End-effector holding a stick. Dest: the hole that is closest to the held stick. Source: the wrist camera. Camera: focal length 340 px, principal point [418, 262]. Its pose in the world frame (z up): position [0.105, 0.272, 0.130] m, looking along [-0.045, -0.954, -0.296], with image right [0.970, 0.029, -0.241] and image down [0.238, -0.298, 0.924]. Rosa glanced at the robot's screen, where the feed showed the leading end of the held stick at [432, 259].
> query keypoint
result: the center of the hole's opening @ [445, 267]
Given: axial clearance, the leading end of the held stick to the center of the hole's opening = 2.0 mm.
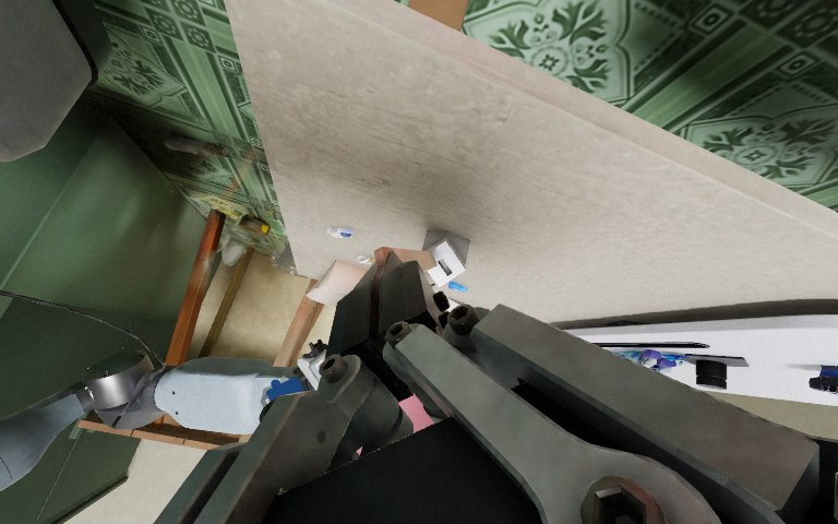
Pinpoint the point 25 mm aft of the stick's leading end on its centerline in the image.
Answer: [429, 260]

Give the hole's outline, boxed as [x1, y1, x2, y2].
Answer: [437, 258, 452, 276]

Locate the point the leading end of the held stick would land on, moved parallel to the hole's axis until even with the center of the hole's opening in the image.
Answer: [432, 259]

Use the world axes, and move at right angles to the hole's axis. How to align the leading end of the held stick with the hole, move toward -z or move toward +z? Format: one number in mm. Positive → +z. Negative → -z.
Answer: 4

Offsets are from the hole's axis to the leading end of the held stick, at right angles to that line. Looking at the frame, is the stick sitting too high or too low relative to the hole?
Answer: Too high

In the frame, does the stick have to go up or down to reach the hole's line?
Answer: It has to go down in the frame.

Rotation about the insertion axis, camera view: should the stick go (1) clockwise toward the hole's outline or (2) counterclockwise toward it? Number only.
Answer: 2

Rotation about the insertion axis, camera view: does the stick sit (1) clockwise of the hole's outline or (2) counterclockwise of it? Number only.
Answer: 1

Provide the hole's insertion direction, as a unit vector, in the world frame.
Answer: [0.00, -0.87, -0.49]

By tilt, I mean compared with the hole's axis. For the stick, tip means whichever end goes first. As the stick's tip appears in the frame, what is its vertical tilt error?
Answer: Tip tilted down

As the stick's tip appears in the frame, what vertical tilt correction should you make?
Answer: Tip tilted up

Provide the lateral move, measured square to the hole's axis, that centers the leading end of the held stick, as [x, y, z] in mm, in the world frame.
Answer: [12.2, -2.2, 4.0]
